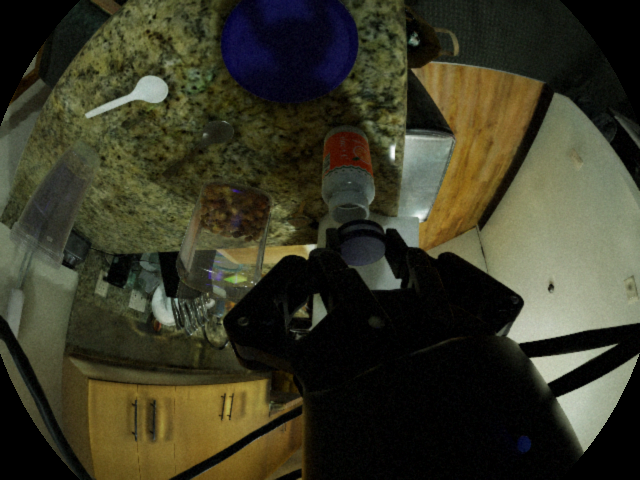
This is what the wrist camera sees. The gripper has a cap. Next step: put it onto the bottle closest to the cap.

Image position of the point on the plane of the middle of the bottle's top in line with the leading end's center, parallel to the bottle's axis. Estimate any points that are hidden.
x=357, y=207
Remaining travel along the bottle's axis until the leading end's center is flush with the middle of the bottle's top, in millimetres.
28.2 mm
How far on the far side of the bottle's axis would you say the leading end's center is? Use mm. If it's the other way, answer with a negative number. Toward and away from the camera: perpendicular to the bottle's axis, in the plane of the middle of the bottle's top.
-10.7
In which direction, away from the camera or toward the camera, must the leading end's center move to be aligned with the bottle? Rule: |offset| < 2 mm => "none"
Away
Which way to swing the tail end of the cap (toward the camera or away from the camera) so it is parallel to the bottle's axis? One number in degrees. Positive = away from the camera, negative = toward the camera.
+11
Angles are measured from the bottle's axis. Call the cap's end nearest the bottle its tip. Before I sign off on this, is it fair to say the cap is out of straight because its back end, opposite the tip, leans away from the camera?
No
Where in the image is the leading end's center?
x=359, y=236
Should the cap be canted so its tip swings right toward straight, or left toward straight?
Right
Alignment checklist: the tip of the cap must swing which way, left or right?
right
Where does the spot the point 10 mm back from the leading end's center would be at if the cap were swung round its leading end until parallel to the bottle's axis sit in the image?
x=359, y=248
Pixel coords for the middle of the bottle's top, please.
x=349, y=214
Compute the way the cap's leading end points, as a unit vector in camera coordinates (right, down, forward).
[0.01, -0.77, 0.64]
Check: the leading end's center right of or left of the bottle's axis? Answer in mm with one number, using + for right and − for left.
+7.7
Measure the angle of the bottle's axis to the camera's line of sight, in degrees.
56°
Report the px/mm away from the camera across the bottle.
0.6
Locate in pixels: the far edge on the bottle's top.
x=349, y=225
